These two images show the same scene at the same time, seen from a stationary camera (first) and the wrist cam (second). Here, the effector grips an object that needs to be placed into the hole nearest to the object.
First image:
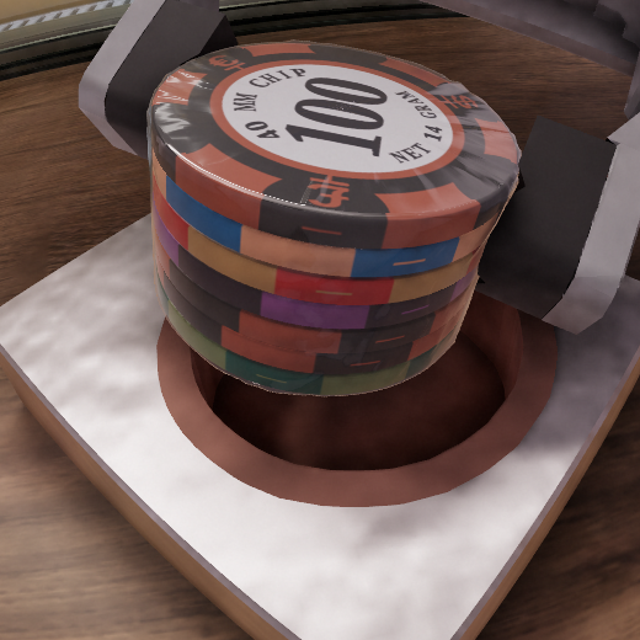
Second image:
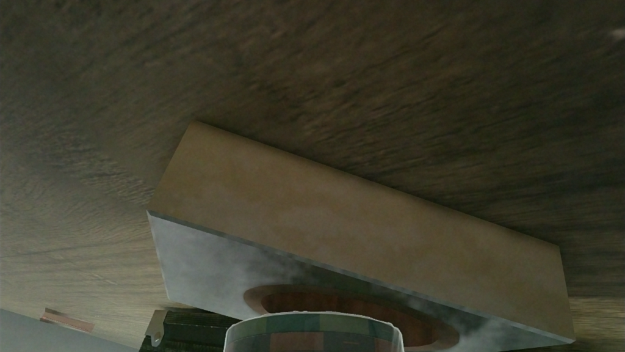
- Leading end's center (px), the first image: x=311, y=276
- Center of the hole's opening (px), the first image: x=356, y=327
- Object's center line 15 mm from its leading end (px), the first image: x=327, y=181
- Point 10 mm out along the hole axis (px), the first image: x=354, y=267
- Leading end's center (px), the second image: x=314, y=334
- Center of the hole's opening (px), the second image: x=346, y=323
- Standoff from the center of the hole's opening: 4.6 mm
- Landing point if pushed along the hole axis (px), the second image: x=317, y=314
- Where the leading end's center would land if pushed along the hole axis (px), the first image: x=314, y=302
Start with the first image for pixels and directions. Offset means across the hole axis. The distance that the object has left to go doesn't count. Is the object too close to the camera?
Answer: No.
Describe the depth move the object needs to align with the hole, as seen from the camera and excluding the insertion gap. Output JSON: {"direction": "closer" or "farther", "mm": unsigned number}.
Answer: {"direction": "closer", "mm": 5.4}
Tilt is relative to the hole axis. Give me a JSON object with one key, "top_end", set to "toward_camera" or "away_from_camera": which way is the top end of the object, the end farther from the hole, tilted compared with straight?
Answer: {"top_end": "toward_camera"}
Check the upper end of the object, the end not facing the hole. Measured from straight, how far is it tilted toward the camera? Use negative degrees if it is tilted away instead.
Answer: 2°
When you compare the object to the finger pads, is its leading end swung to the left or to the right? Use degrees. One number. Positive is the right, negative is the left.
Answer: 0
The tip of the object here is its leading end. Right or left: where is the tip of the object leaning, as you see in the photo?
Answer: left
